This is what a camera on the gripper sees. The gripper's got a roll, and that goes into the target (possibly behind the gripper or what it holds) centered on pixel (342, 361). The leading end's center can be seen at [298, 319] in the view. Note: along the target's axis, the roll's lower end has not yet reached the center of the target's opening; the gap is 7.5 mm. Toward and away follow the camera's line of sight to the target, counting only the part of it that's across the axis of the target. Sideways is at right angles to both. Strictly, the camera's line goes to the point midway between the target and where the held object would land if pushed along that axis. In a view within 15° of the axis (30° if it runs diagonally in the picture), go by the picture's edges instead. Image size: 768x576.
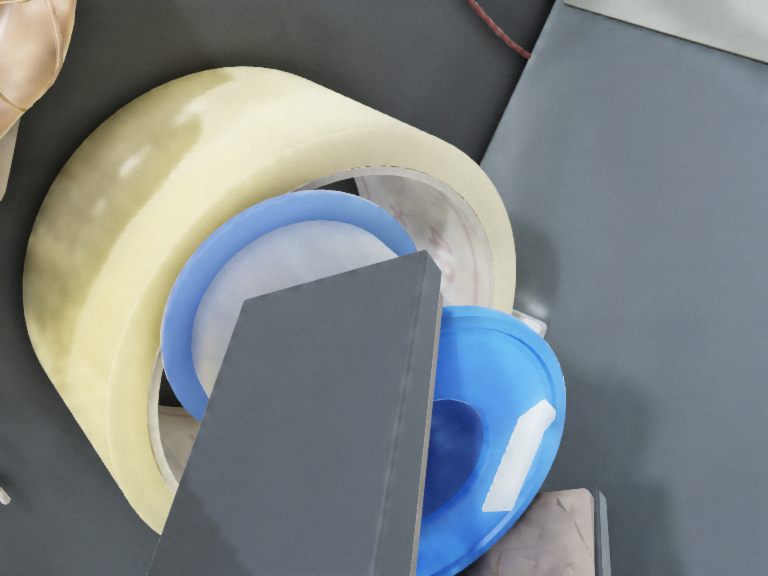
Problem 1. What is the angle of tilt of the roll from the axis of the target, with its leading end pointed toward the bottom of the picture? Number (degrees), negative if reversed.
-6

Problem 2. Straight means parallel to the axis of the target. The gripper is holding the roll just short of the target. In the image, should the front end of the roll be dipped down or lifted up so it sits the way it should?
down

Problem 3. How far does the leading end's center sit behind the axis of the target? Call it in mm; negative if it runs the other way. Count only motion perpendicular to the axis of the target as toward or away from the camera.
-23.4

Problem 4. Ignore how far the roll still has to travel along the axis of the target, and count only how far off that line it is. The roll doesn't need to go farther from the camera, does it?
Yes, it does.

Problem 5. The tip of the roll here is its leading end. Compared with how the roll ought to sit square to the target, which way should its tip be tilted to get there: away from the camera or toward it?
Toward it
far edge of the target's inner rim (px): [430, 436]
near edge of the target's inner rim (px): [219, 255]
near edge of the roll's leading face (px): [205, 237]
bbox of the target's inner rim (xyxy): [155, 177, 488, 525]
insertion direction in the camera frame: [-0.58, -0.41, 0.70]
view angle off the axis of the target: 46°
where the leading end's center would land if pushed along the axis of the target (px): [277, 302]
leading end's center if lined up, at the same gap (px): [363, 379]
